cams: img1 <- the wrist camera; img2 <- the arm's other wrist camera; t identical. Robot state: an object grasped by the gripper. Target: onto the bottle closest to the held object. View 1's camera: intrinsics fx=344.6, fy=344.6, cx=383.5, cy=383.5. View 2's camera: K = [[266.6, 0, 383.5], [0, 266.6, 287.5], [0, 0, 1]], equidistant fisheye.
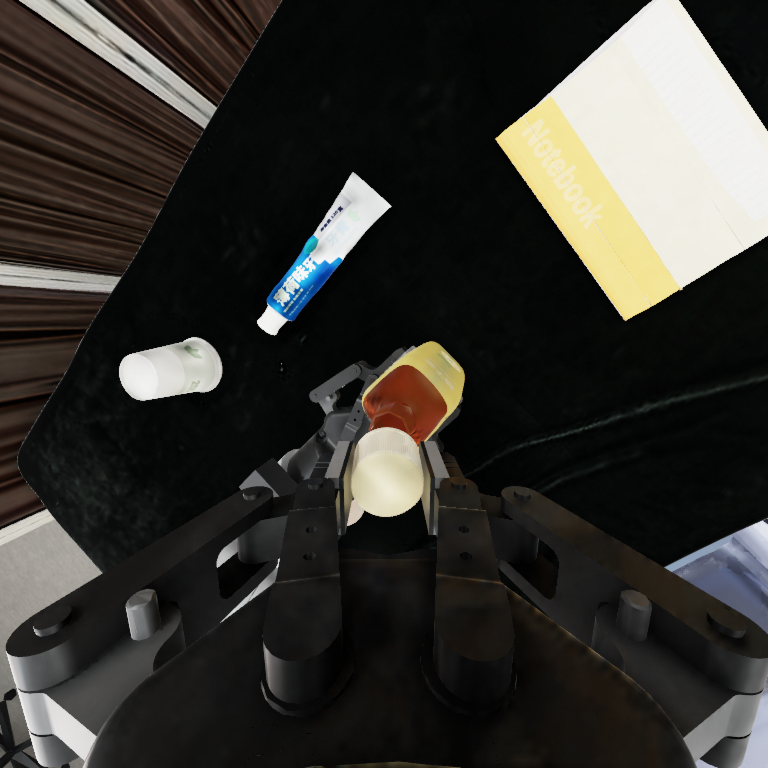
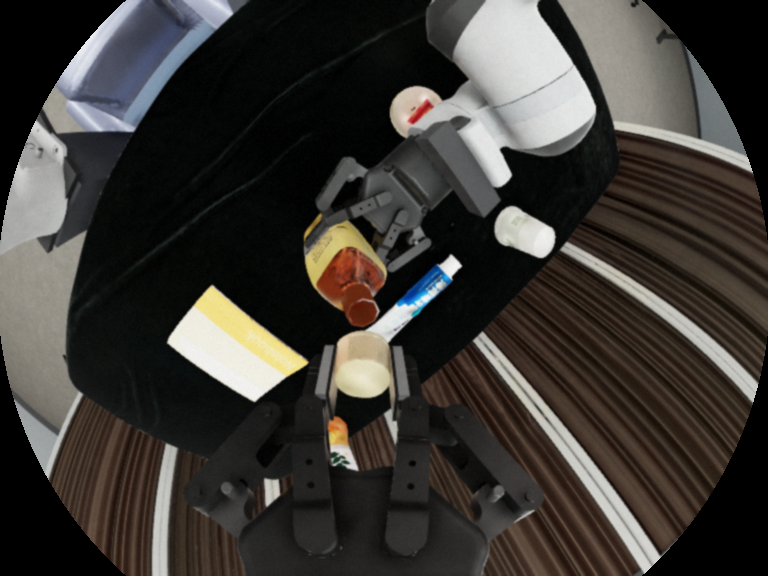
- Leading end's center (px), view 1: (387, 457)
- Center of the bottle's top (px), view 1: (388, 431)
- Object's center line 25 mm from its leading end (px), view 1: (387, 485)
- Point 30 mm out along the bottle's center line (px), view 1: (374, 451)
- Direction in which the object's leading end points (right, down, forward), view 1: [0.01, -0.25, 0.97]
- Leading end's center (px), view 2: (363, 350)
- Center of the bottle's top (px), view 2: (362, 313)
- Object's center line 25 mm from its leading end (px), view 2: (362, 380)
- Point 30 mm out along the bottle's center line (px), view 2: (373, 339)
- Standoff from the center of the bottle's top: 37.1 mm
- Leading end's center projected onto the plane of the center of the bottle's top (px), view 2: (351, 315)
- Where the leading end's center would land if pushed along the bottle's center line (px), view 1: (403, 431)

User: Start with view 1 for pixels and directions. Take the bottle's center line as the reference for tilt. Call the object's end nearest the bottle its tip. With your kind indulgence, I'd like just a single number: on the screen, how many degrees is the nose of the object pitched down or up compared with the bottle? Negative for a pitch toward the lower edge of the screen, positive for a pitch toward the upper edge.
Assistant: +3°

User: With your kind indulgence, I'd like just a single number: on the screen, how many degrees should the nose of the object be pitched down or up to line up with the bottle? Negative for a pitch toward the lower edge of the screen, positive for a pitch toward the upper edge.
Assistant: -3°
